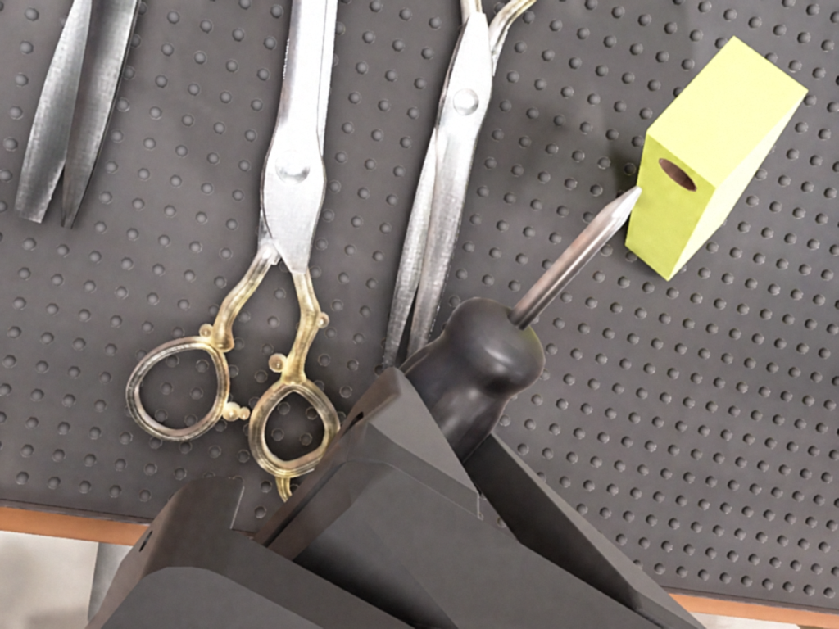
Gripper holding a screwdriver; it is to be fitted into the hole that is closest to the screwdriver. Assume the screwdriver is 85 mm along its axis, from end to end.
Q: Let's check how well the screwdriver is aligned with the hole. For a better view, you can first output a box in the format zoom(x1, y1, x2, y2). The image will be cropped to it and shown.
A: zoom(540, 130, 780, 370)
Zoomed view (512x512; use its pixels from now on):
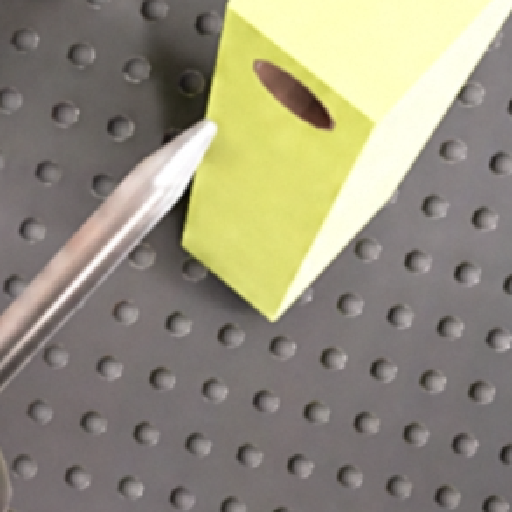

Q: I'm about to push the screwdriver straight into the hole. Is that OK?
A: Not yet. Swing the screwdriver's tail end 20° nearer to the camera, pivoting on its leading end. Shift the screwdriver 3.7 mm to the right and 3.6 mm nearer to the camera. Then slide it straight in.
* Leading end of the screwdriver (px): (212, 121)
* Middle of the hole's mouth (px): (293, 95)
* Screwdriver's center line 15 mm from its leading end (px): (101, 243)
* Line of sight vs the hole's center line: 74°
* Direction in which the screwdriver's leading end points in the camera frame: [0.60, -0.70, -0.38]
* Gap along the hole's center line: 5.4 mm
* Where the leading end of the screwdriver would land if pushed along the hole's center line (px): (254, 77)
